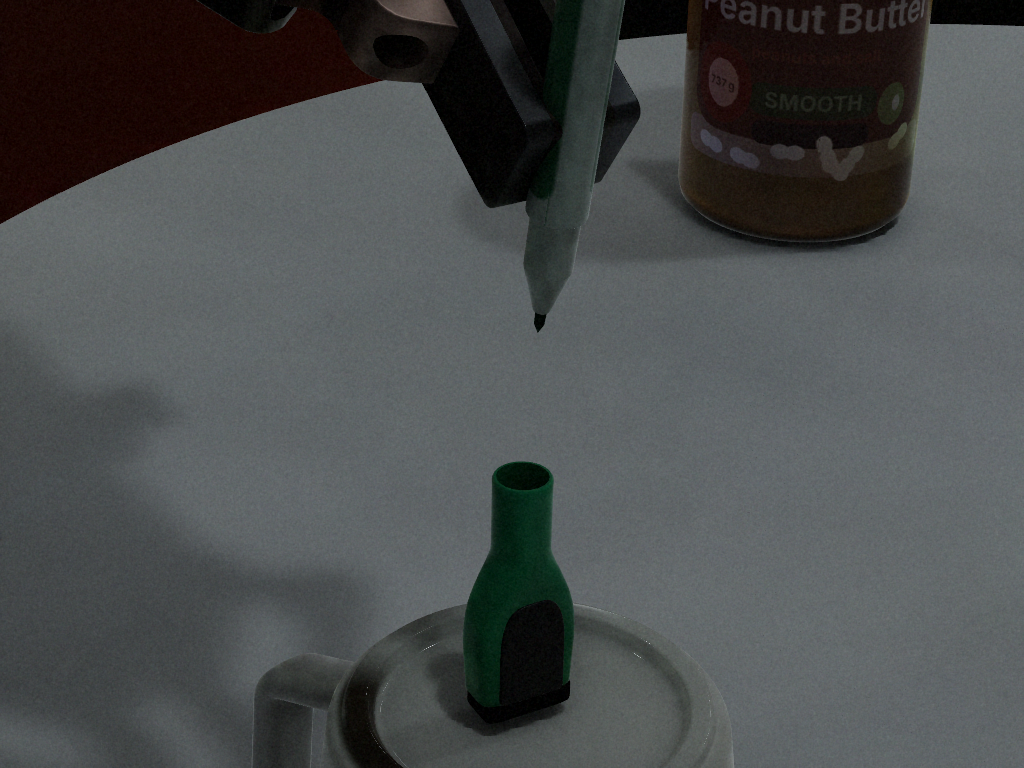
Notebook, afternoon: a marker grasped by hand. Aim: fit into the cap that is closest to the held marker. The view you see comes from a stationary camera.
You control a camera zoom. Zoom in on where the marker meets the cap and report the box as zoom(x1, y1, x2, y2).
zoom(340, 150, 710, 520)
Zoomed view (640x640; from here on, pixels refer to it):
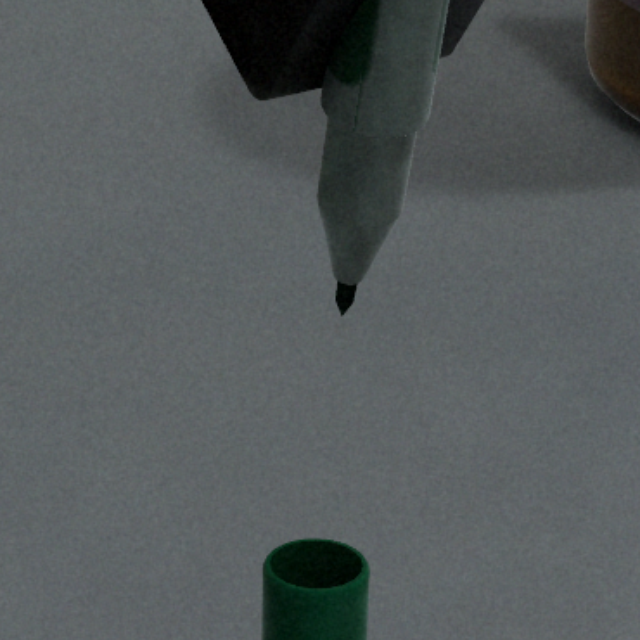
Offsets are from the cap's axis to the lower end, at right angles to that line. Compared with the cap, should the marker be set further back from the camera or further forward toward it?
Further forward
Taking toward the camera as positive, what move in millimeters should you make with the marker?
1.4 mm
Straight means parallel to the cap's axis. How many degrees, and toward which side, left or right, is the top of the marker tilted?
6 degrees, right
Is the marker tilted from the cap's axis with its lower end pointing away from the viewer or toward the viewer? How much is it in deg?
11° away
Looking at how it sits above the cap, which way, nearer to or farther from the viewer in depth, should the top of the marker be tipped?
Away from the viewer
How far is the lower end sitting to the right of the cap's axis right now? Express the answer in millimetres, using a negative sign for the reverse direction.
1.9
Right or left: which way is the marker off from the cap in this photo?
It's off to the right.
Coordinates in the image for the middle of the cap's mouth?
(316, 564)
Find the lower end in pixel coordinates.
(341, 316)
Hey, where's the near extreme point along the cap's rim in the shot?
(315, 588)
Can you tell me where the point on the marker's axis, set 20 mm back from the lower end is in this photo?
(368, 150)
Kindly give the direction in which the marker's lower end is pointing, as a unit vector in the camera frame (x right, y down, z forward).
[-0.12, 0.77, 0.63]
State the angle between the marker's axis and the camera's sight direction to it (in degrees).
53
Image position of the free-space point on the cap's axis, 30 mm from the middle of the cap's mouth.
(323, 298)
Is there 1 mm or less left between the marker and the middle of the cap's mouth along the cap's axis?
No
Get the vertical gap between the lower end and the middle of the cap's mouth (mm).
27.3
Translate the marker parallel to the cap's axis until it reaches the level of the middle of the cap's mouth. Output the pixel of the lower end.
(335, 557)
